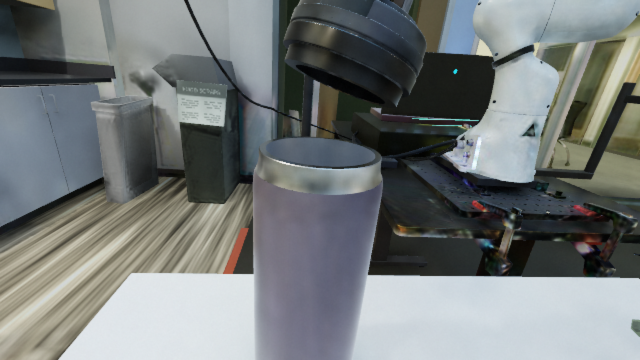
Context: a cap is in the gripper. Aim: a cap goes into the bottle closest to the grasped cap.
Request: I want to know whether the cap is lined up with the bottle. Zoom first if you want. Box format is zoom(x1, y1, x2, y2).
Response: zoom(230, 0, 470, 240)
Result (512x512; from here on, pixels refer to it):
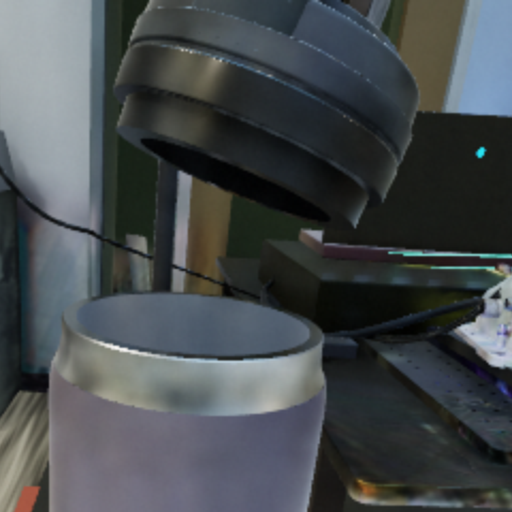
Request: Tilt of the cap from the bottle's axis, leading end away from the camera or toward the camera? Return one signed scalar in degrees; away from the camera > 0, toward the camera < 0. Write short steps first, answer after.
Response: If it were straight, the cap would be seen about 89° from end-on
It's seen about 96° from end-on
Its top leans 96 - 89 = 7° away from the camera, so its leading end points toward the camera
=> -7
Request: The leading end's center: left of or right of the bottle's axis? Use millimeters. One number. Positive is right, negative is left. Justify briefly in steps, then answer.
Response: Leading end at [235, 182], bottle at [193, 318]
Gap along the axis ≈ 39.9 mm
Pushed straight in, it lands at [221, 323]
Its miss has a component of 28.2 px right
Scale that way ≈ 3.32 px/mm
Offset = 28.2 / 3.32 = 8.5 mm
=> 8.5
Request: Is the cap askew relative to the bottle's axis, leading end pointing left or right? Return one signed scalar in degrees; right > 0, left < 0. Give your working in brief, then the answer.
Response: Leading end at [235, 182]
30 mm back along its center line: [280, 70]
If it were straight, that would be at [248, 58]
The difference has a component of 33.6 px right
At about 3.85 px/mm, that's 33.6 / 3.85 = 8.7 mm
Its top leans asin(8.7 / 30) = 17° that way, so its leading end points left
=> -17
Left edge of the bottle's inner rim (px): [78, 308]
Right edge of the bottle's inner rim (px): [309, 329]
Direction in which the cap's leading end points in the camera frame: [-0.37, 0.90, 0.23]
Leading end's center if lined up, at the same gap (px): [205, 179]
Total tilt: 18°
